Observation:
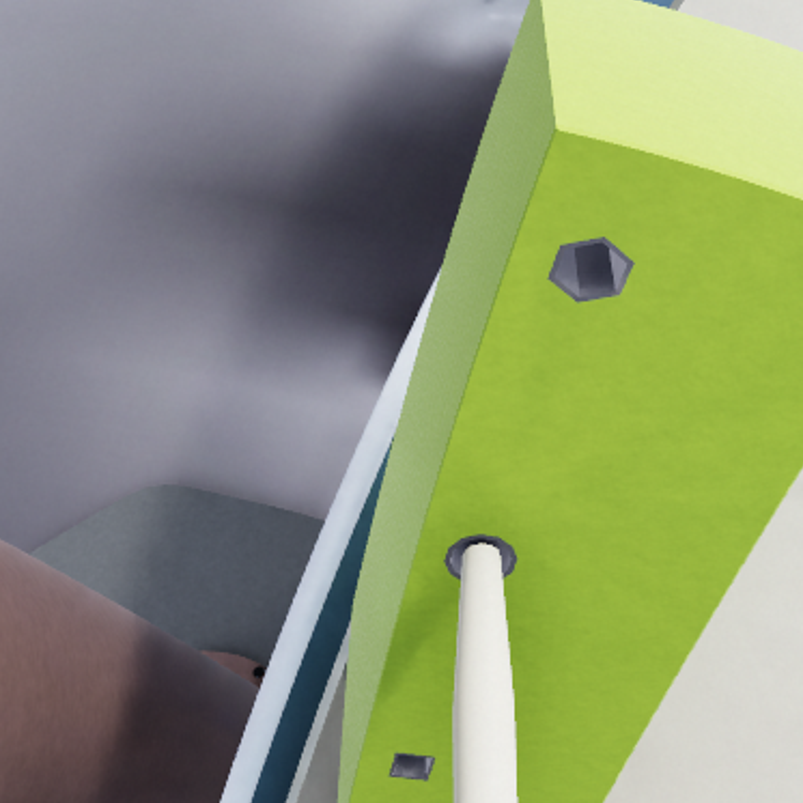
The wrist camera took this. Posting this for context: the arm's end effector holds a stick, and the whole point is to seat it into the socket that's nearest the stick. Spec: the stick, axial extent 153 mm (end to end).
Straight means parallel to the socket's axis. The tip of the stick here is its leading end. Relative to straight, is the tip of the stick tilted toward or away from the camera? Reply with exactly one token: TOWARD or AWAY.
TOWARD
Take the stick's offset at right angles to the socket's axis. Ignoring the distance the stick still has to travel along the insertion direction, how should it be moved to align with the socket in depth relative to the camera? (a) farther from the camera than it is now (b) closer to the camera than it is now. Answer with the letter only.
a
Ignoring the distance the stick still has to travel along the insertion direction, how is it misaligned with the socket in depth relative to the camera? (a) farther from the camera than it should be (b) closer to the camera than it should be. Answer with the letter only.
b
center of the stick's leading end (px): (481, 552)
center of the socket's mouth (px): (480, 560)
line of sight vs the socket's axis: 41.6°
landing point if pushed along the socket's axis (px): (481, 528)
